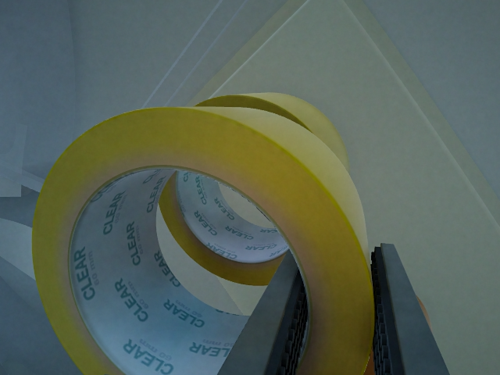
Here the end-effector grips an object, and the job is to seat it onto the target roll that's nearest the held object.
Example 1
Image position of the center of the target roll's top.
x=237, y=197

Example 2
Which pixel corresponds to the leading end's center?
x=237, y=231

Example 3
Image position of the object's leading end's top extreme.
x=238, y=107

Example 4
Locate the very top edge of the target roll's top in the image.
x=235, y=94

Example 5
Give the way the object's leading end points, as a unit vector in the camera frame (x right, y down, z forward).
[0.29, -0.23, 0.93]

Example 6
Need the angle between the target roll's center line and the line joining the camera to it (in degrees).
30°

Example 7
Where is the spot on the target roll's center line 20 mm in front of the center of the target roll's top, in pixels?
x=222, y=209

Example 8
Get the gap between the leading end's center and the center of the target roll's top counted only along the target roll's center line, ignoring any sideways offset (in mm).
32.2 mm

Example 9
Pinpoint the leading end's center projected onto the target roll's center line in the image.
x=211, y=217

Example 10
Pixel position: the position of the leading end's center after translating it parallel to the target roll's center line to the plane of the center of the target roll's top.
x=260, y=209

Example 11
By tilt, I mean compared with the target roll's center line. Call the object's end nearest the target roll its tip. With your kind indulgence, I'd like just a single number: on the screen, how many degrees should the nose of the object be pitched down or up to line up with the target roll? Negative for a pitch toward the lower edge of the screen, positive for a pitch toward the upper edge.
+4°

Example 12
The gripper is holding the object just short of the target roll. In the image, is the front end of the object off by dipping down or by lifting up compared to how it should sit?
down

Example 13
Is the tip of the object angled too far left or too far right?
Too far left

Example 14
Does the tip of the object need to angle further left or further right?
Further right

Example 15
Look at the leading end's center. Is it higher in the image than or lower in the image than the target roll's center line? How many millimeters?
lower, 5.4 mm
